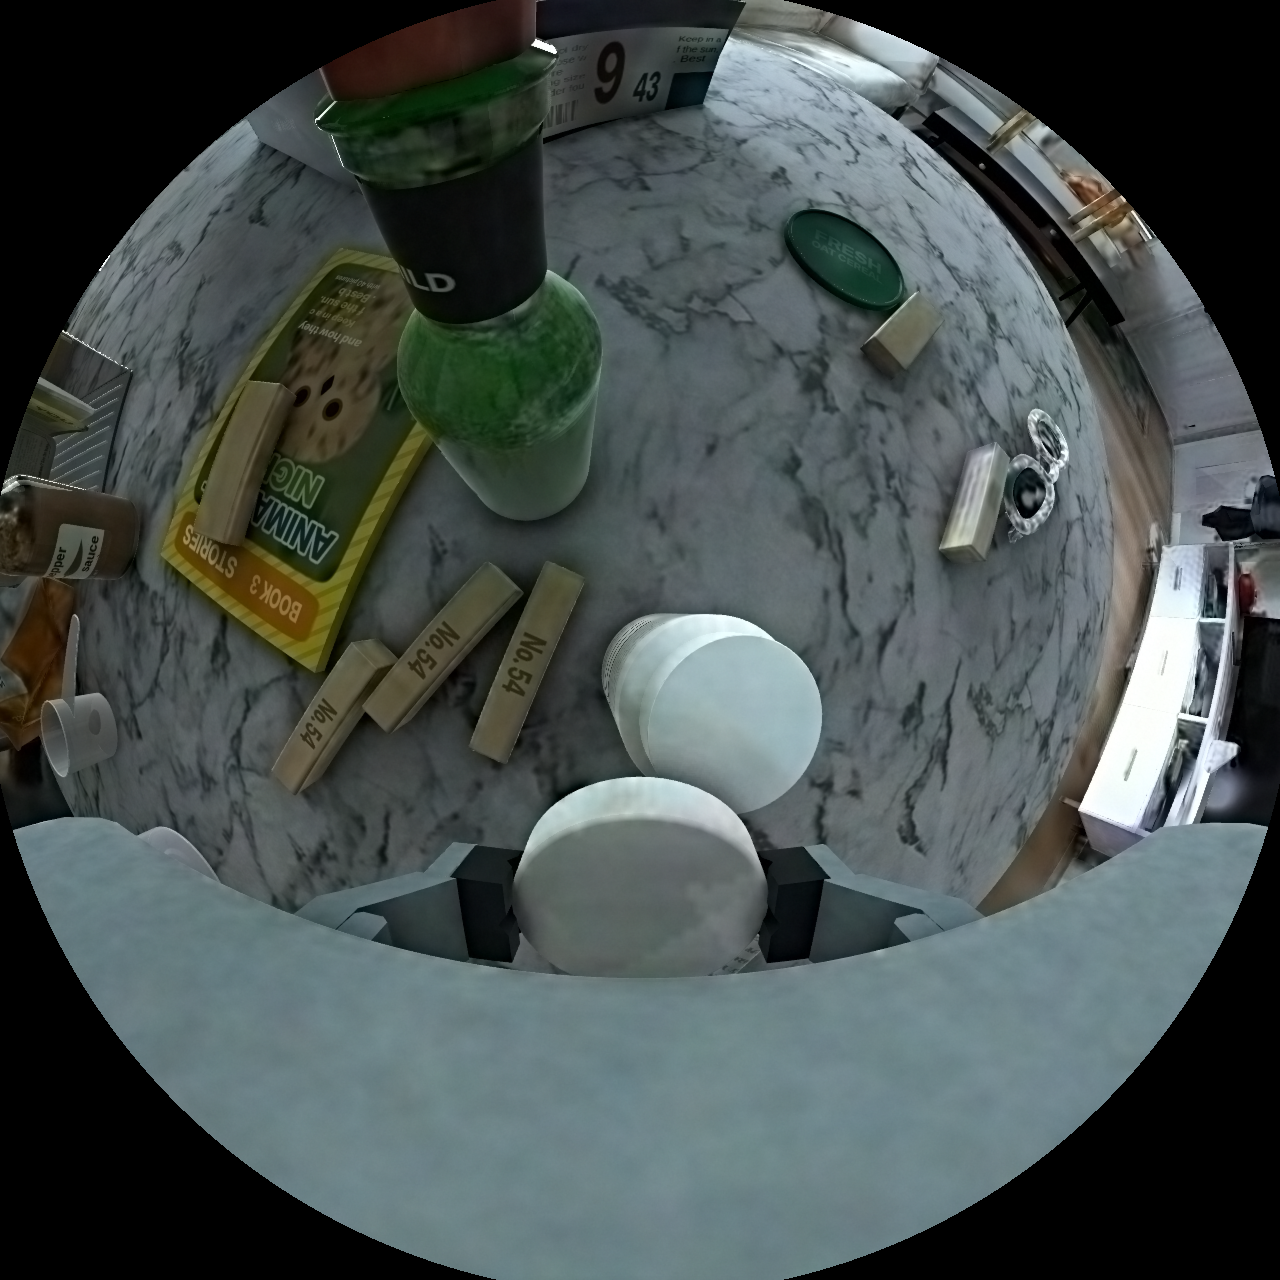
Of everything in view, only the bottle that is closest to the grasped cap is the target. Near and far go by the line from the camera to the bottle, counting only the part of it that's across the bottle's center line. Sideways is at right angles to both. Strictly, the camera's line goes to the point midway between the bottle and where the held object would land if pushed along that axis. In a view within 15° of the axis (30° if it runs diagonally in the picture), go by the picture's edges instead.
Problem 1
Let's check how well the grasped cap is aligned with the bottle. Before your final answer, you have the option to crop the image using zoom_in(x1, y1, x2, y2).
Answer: zoom_in(340, 440, 930, 1030)
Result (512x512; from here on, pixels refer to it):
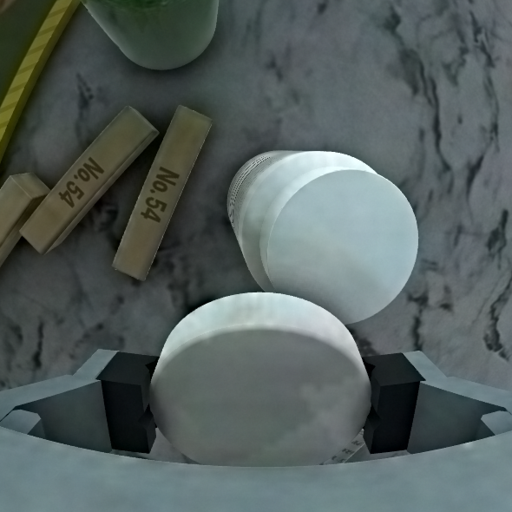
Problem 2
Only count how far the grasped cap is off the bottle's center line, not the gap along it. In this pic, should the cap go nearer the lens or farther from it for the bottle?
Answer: Nearer
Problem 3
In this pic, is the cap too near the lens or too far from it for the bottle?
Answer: Too far
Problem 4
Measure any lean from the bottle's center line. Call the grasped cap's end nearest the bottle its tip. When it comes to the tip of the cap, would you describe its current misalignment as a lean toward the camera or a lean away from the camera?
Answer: Toward
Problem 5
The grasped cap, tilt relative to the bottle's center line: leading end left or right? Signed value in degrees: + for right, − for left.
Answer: 10
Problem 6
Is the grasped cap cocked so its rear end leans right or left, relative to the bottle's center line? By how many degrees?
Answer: 10° left
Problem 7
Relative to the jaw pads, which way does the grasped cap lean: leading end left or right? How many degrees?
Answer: 0°
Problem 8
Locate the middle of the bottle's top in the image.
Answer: (348, 251)
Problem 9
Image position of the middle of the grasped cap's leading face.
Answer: (260, 378)
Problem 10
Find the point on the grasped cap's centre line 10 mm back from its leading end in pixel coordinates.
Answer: (260, 406)
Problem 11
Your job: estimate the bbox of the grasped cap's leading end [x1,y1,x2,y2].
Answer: [160, 292, 359, 441]
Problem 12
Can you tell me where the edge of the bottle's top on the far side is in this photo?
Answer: (381, 311)
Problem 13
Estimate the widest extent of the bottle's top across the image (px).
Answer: 163
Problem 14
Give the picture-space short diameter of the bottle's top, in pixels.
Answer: 145
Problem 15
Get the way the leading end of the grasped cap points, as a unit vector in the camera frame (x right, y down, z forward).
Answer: [0.00, -0.18, 0.98]
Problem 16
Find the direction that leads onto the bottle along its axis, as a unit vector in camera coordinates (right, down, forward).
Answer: [-0.14, -0.06, 0.99]
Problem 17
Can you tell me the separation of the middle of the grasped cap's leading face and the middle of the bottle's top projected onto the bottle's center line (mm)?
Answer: 10.2
